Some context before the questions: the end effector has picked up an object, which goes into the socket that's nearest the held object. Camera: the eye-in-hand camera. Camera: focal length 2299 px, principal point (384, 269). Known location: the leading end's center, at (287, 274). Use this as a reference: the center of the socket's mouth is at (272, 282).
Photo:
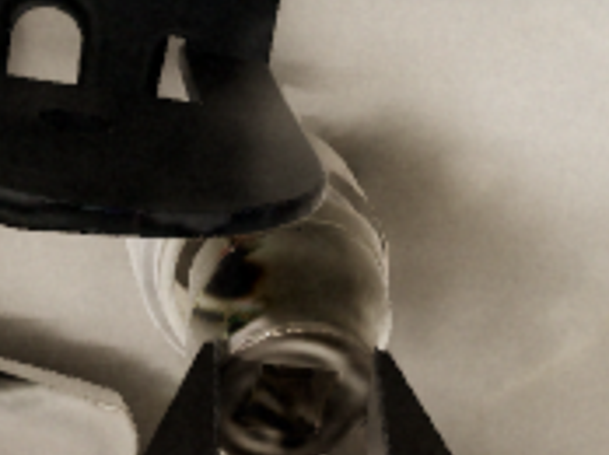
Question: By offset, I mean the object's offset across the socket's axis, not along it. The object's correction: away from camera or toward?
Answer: Away from the camera.

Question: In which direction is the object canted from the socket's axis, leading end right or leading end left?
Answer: Right

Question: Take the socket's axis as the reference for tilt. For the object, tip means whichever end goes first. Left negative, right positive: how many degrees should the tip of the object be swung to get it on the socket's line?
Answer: -11.2°

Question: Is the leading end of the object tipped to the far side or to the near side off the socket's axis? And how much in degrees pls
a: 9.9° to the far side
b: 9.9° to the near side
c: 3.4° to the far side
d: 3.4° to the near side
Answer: b
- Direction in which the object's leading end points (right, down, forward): [-0.05, -0.56, 0.83]
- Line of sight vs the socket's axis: 22.7°
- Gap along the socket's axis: 15.3 mm
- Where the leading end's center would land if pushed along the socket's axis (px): (266, 222)
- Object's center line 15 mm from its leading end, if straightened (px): (309, 331)
